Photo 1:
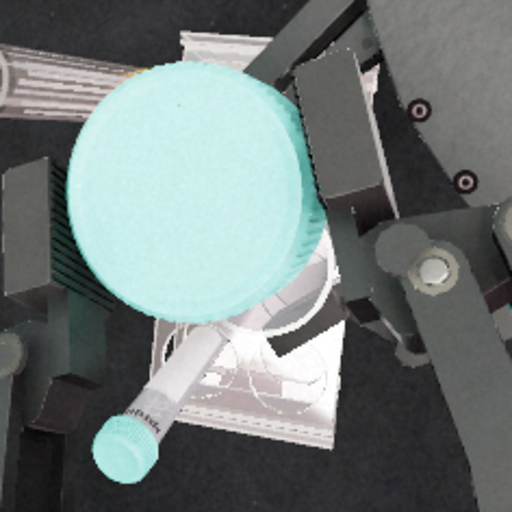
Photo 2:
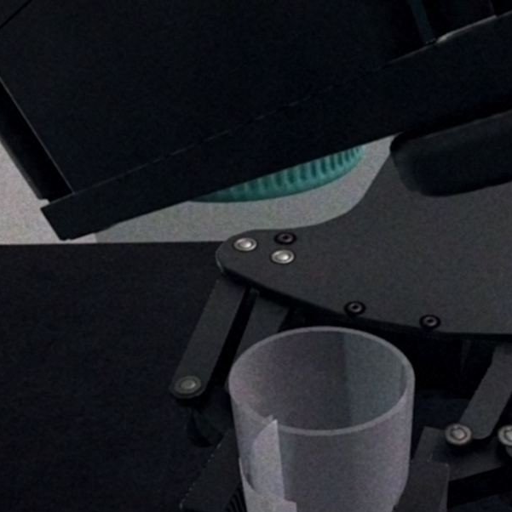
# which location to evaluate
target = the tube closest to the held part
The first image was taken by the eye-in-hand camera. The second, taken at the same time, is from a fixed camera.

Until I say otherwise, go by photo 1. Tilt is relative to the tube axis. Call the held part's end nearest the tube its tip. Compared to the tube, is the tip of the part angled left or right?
Right.

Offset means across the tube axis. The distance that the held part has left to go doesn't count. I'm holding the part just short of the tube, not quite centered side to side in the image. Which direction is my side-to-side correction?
Rightward.

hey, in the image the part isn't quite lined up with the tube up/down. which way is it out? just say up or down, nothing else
up

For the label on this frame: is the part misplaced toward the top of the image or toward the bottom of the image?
Top
